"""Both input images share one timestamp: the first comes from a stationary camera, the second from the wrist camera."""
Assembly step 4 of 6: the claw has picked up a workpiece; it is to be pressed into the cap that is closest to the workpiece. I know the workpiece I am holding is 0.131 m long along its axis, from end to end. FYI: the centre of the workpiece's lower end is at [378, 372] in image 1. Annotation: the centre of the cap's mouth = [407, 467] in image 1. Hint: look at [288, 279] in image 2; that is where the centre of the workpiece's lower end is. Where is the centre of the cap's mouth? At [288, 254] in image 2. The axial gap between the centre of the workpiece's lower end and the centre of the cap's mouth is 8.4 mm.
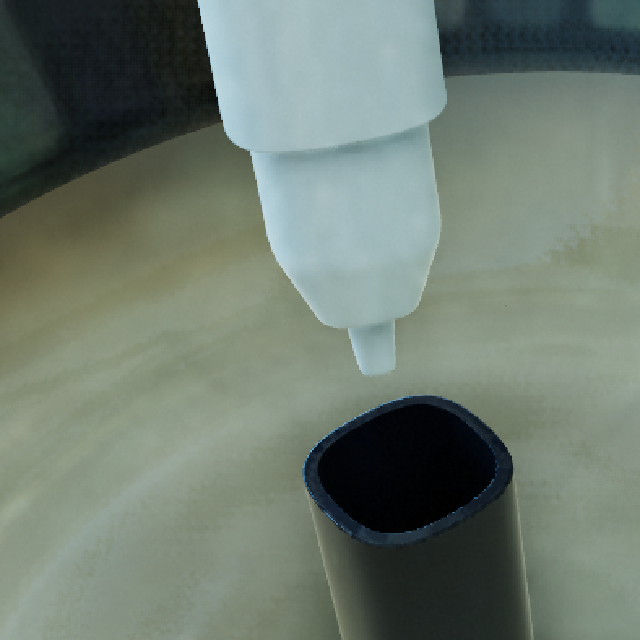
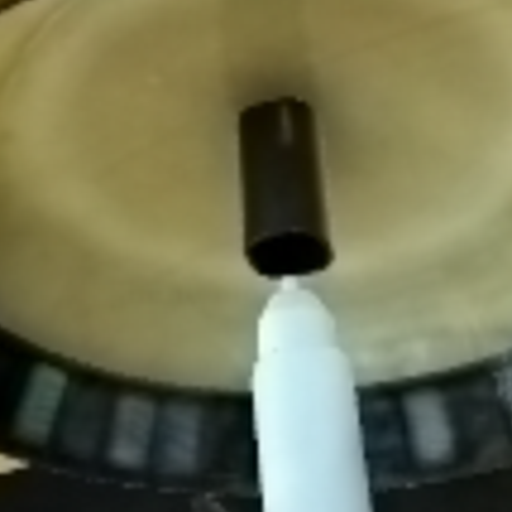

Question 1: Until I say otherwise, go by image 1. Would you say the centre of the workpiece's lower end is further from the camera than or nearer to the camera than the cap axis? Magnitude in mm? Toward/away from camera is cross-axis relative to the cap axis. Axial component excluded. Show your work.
Image 1: leading end at [378, 372], cap at [407, 467]
Image 2: leading end at [288, 279], cap at [288, 254]
Let g be the gap along the axis, d the offset away from image 1's camera, and s the offset to the right in image 1
s ≈ -1.1 mm
In image 1 it looks 8.9 mm out along the axis: 0.71 g + 0.7 d = 8.9
In image 2 it looks 4.8 mm out along the axis: 0.84 g - 0.54 d + 0.1 s = 4.8
Solving: g = 8.5 mm, d = 4.1 mm
=> Further, 4.1 mm

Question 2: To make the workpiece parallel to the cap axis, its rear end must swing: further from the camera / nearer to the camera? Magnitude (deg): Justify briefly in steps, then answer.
If it were straight, the workpiece would be seen about 49° from end-on
It's seen about 61° from end-on
Its rear end leans 61 - 49 = 12° further from the camera, so its leading end points nearer to the camera
=> Nearer, 12°

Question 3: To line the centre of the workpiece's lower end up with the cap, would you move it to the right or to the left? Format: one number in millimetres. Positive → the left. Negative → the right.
-1.1
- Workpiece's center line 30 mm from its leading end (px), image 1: [323, 48]
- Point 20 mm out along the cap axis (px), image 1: [378, 298]
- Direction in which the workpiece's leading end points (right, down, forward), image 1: [0.11, 0.83, 0.55]
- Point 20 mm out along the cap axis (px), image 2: [295, 340]
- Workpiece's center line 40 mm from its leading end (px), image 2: [309, 444]
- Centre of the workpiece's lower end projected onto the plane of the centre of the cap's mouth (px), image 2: [286, 243]
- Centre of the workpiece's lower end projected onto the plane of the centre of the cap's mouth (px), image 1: [390, 439]

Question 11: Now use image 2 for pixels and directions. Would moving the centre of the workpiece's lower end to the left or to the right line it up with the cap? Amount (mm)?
Right, 0.4 mm

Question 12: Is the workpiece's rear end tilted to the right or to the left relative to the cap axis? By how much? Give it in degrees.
Right, 2°

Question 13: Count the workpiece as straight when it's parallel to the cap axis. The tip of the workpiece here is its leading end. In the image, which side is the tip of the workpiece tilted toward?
Left
